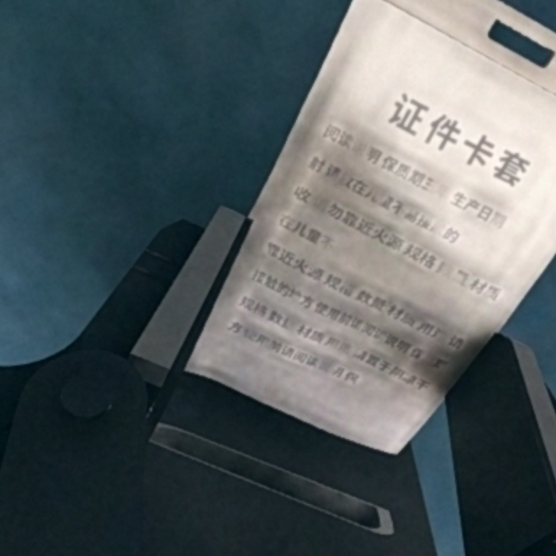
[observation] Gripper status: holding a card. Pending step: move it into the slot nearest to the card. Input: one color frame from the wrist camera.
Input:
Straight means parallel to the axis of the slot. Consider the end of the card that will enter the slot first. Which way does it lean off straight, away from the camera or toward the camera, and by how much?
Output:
Away from the camera, 4.7°

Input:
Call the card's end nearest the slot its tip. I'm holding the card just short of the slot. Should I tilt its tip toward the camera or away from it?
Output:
Toward the camera.

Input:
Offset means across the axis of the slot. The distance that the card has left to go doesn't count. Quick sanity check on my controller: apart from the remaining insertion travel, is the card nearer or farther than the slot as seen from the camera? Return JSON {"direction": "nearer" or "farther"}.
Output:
{"direction": "farther"}

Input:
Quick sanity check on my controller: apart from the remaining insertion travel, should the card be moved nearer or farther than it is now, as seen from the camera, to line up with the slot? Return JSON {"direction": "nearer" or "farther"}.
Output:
{"direction": "nearer"}
